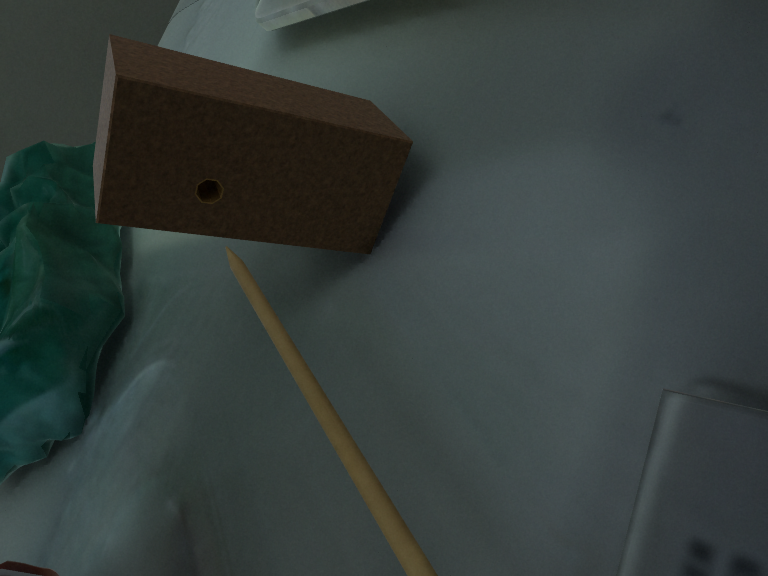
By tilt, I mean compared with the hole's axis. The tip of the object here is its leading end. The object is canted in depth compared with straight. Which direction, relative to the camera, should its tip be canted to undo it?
Toward the camera
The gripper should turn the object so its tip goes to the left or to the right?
So the tip goes to the right.
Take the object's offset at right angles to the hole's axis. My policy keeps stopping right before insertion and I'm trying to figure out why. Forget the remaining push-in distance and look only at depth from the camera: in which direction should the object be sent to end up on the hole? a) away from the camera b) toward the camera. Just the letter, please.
b
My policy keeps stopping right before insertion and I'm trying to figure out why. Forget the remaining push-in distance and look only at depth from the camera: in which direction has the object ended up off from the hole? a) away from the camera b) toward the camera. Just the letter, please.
a
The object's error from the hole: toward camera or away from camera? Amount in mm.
Away from camera, 3.5 mm.
